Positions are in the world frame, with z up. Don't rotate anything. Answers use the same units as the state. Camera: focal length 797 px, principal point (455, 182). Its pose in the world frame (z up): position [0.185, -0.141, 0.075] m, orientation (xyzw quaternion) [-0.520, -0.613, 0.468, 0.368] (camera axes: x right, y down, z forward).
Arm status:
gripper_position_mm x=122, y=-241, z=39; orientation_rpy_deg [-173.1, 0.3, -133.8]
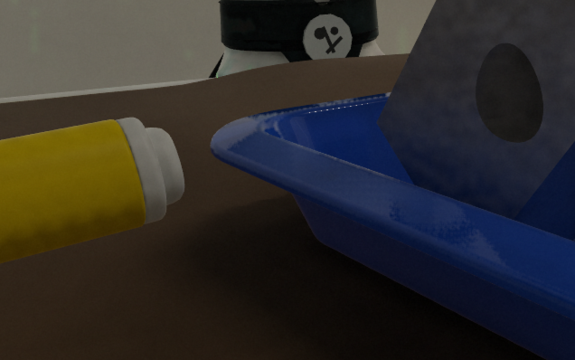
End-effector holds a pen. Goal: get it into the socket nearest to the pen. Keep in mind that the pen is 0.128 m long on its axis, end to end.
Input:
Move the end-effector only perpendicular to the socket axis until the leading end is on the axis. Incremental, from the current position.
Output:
x=-1, y=-1, z=0
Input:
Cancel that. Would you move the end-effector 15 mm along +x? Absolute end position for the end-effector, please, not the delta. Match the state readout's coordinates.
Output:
x=137, y=-241, z=39
